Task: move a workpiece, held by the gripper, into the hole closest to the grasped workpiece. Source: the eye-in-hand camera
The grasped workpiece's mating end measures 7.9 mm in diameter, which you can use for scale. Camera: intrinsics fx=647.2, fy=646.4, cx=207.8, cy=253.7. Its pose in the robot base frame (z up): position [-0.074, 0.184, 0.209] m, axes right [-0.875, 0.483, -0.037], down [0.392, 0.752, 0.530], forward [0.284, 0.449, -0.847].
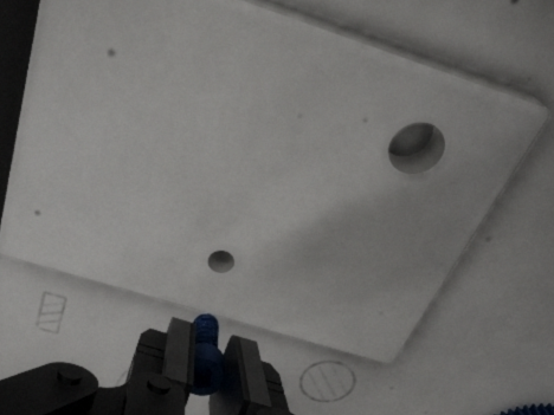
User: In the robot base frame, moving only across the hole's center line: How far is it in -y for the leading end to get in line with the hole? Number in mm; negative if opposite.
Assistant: 0.8
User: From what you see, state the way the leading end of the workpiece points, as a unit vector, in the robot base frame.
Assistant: [0.07, 0.12, -0.99]
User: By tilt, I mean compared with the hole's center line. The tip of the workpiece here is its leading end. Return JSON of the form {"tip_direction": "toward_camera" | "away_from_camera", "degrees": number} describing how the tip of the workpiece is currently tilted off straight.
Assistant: {"tip_direction": "away_from_camera", "degrees": 8}
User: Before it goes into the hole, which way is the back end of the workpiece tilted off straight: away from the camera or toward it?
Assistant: The back end is tilted 8° toward the camera.
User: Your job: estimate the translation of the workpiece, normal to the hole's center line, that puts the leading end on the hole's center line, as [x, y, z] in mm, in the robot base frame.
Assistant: [-5.0, -0.8, 0.0]
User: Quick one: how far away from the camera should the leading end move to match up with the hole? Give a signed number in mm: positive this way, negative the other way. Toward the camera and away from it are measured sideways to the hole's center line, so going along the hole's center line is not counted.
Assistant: -3.3
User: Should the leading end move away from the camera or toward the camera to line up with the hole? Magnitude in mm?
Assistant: toward, 3.3 mm
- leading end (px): (205, 324)
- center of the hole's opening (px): (221, 262)
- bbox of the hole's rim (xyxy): [208, 251, 234, 273]
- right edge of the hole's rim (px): (234, 262)
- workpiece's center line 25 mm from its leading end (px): (202, 371)
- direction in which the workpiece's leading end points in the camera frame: [0.04, -0.41, 0.91]
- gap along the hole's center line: 31.0 mm
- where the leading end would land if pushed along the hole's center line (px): (209, 269)
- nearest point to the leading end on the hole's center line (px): (219, 317)
